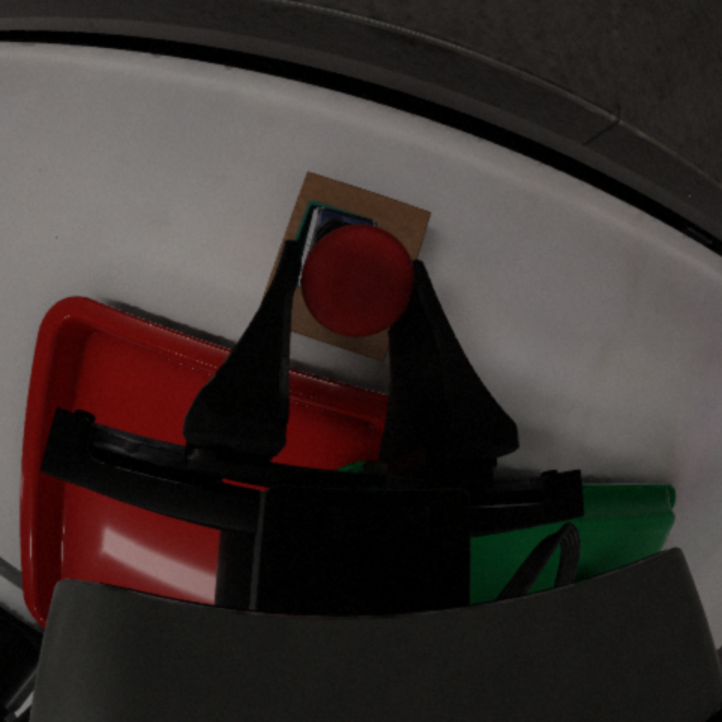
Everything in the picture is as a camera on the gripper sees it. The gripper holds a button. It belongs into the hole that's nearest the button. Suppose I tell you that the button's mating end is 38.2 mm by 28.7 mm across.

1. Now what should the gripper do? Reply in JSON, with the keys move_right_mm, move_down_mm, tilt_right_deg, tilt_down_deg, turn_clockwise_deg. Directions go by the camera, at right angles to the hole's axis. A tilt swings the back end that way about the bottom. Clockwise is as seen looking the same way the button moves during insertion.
{"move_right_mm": -3.6, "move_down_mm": -0.5, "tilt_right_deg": -7, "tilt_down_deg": -17, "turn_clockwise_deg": 5}
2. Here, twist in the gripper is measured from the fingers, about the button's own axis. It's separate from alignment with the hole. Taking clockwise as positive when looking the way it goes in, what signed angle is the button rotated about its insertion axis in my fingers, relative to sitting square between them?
3°
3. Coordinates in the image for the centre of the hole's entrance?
(326, 250)
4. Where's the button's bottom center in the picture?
(333, 248)
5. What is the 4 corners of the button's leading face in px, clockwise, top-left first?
(314, 209), (369, 222), (352, 286), (298, 274)
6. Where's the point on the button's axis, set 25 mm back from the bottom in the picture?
(340, 258)
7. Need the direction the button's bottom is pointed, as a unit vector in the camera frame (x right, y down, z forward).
[-0.12, -0.21, 0.97]
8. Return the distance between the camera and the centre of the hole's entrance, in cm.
21.2 cm
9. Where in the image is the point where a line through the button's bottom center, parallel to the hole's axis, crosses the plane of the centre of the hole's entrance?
(333, 251)
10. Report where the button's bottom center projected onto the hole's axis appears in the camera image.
(326, 247)
